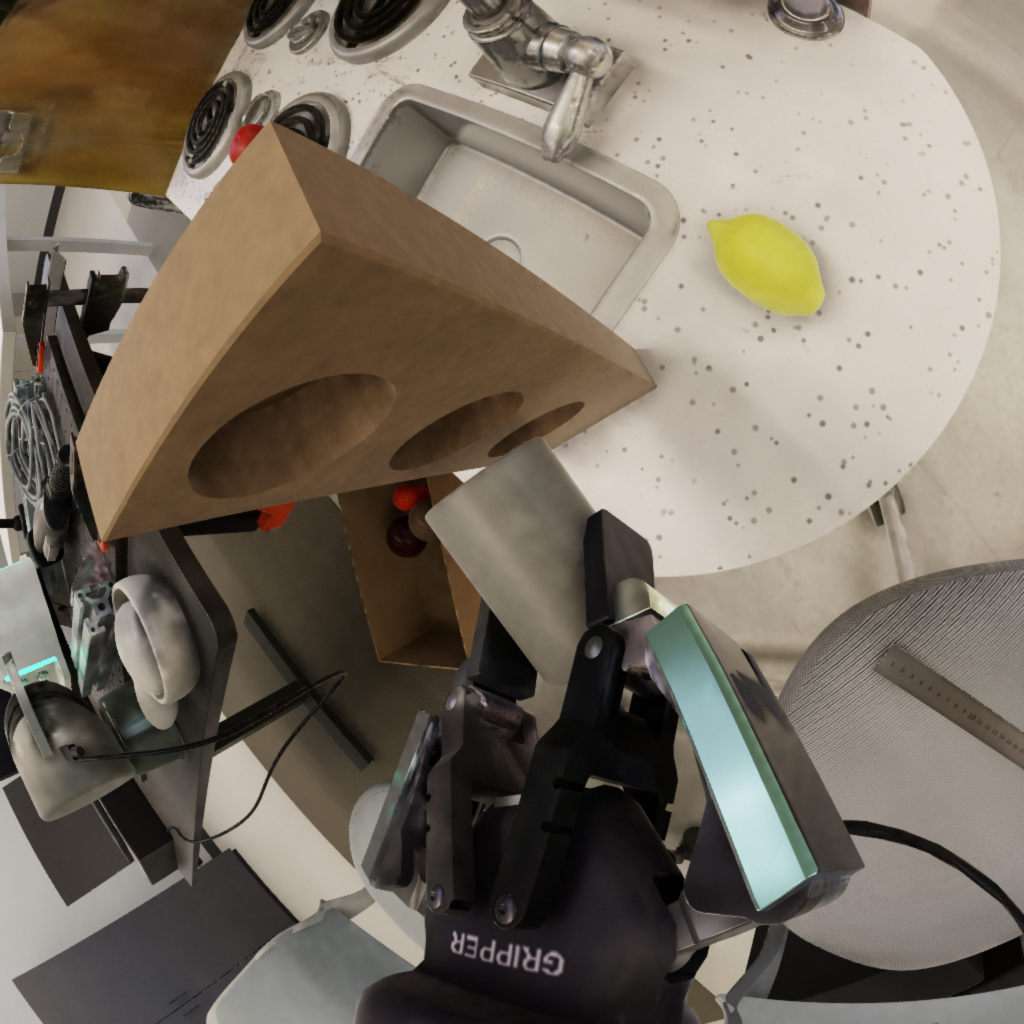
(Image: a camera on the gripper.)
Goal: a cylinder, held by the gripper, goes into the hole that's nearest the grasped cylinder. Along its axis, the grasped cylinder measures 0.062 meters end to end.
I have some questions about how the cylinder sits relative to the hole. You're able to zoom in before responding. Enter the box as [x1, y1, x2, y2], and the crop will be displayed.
[300, 360, 730, 790]
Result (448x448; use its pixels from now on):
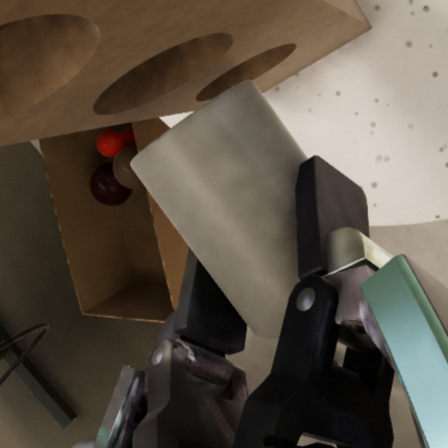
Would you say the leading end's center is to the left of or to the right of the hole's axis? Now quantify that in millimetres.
0.4 mm right
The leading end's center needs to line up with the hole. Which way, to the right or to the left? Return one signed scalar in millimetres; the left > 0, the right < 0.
0.4
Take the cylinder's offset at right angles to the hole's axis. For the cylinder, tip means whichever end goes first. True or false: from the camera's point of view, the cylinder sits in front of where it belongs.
False
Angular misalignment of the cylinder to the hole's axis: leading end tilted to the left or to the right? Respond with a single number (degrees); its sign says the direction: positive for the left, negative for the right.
8
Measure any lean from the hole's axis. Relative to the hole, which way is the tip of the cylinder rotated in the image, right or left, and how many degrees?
Left, 8 degrees
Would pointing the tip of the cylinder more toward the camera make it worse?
Yes
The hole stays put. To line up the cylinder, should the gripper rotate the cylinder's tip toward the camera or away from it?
Rotate the tip 4° away from the camera.
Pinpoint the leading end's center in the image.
(189, 120)
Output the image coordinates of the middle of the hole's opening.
(164, 76)
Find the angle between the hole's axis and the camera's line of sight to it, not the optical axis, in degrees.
76
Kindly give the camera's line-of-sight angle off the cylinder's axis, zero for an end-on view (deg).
85
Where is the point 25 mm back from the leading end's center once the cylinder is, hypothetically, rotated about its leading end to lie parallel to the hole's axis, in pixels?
(230, 198)
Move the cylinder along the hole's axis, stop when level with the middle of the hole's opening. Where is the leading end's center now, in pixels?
(167, 79)
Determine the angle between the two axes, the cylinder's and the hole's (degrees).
9
